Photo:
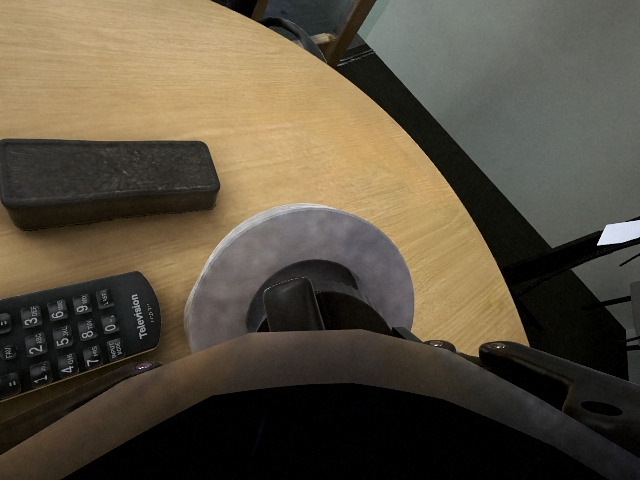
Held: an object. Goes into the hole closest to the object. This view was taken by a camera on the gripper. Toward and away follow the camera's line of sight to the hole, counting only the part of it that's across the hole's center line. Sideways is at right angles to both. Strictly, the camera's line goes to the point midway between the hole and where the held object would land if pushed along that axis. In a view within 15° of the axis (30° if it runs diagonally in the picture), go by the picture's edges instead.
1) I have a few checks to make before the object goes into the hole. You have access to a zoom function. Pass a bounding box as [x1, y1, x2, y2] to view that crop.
[160, 190, 450, 480]
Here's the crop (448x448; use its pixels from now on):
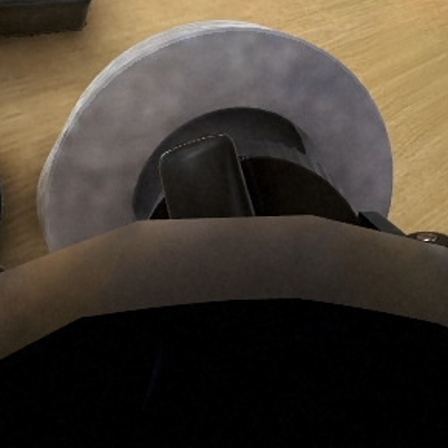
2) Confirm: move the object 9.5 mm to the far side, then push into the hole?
Not yet. That move goes the wrong way. Tilt the object's rear end 10 degrees right and 13 degrees to the far side, pivoting on its leading end. Shift the object 9.5 mm to the near side. Then slide it straight in.
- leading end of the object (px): (252, 241)
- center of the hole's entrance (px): (235, 204)
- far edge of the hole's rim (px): (273, 280)
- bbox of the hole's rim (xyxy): [131, 107, 327, 295]
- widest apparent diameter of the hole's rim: 204 px
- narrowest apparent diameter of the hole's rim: 179 px
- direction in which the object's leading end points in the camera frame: [0.00, -0.07, 1.00]
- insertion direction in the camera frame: [-0.25, -0.20, 0.95]
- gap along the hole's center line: 9.7 mm
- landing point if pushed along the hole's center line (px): (245, 226)
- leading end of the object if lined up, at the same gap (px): (241, 218)
